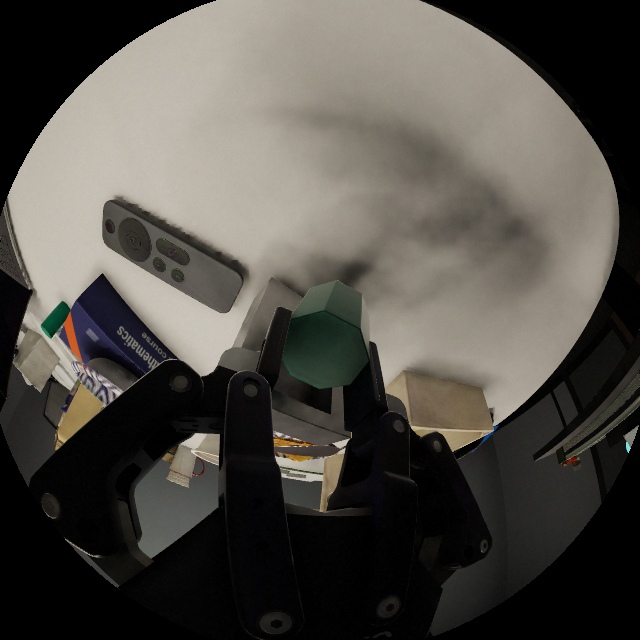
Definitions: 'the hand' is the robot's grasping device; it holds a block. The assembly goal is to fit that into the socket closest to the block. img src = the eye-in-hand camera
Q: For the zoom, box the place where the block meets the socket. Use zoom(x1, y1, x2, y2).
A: zoom(200, 270, 390, 460)
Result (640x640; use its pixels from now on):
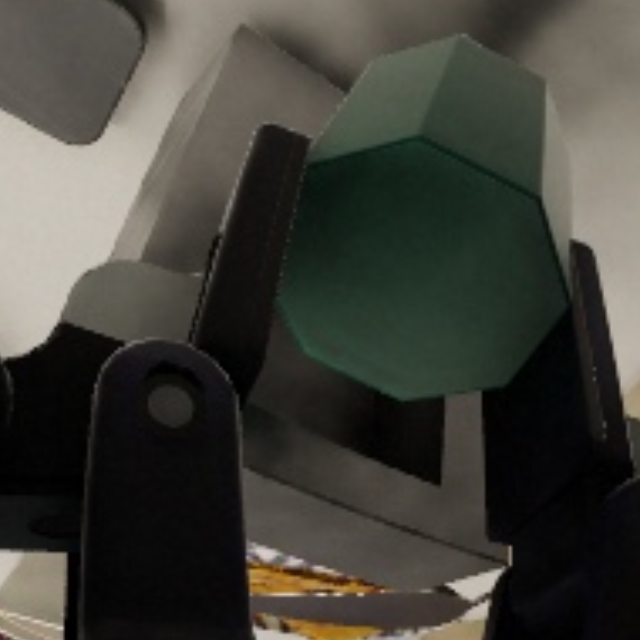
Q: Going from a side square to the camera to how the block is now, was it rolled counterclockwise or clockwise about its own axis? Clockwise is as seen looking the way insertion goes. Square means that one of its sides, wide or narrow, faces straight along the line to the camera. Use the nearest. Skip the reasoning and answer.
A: counterclockwise
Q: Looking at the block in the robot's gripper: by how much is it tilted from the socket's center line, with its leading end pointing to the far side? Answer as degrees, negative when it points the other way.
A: 0.5
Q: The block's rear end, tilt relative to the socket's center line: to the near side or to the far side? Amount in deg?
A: near side, 0.5°
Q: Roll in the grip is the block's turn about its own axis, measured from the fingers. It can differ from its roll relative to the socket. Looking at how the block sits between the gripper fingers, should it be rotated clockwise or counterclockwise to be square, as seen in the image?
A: Counterclockwise
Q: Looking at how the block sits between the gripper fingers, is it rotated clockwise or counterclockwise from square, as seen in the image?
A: Clockwise
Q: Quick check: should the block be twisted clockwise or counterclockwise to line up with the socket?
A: counterclockwise
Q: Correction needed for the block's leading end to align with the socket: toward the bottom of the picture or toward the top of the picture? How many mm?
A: down, 5 mm
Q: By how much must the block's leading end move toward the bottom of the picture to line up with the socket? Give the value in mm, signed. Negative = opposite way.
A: 5
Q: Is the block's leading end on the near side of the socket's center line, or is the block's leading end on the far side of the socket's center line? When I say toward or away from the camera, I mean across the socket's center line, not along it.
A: near side
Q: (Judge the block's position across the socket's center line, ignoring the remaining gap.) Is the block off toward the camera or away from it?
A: toward
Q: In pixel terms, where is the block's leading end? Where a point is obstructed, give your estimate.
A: (383, 295)
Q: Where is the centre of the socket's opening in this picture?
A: (364, 342)
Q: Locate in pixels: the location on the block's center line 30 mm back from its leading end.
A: (470, 145)
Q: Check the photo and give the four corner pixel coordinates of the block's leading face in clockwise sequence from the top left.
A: (363, 206), (453, 252), (409, 408), (291, 350)
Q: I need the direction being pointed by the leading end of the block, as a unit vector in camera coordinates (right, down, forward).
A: [-0.41, 0.77, 0.49]
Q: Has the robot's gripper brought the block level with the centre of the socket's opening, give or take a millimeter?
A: no
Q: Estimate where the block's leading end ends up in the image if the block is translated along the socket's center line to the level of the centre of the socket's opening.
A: (335, 328)
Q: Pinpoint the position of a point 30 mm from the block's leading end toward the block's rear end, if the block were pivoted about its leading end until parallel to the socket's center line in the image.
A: (521, 197)
